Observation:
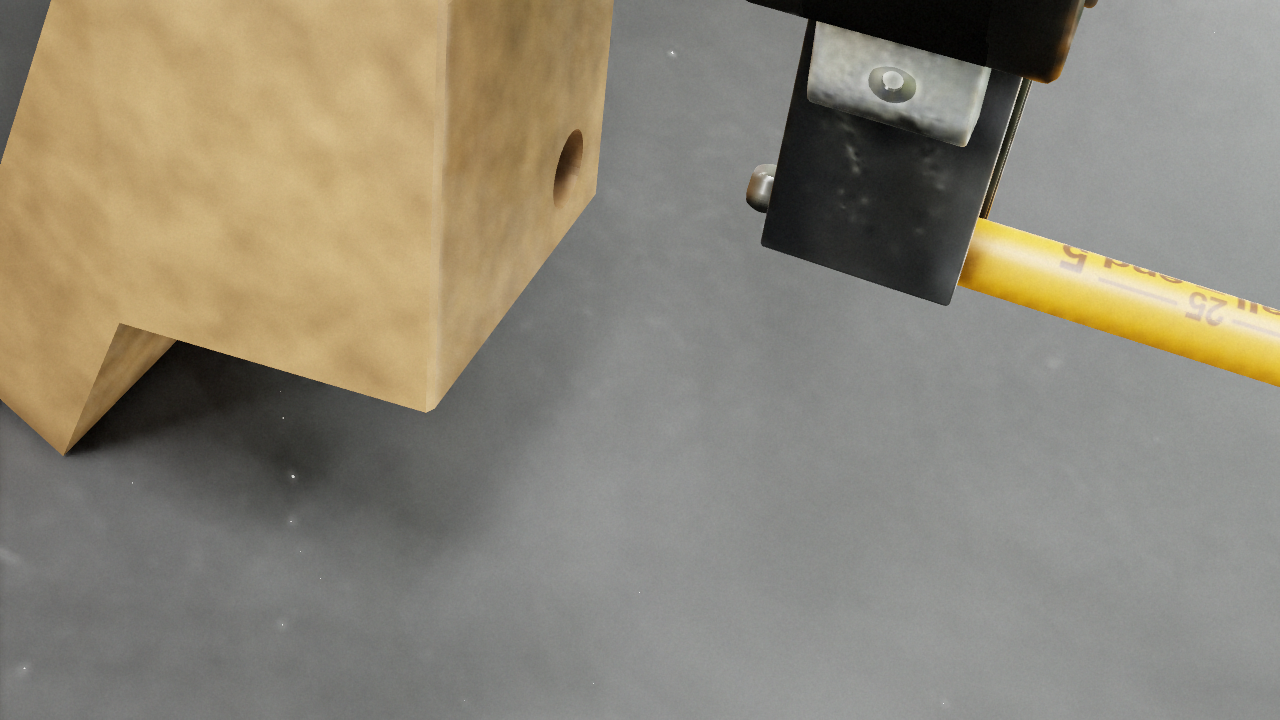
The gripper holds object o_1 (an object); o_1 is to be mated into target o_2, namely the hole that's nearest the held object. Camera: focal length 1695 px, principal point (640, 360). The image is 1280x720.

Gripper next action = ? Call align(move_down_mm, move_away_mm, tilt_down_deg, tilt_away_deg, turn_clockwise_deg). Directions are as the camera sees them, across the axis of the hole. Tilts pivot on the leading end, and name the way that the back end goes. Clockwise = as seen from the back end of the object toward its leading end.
align(3.5, 1.7, -3, -2, 0)
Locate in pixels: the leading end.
(751, 183)
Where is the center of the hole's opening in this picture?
(568, 169)
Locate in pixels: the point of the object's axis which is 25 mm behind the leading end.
(967, 250)
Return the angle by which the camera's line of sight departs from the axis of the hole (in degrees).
74 deg
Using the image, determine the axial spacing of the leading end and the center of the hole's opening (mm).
21.4 mm
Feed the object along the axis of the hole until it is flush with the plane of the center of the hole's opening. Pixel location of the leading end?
(571, 138)
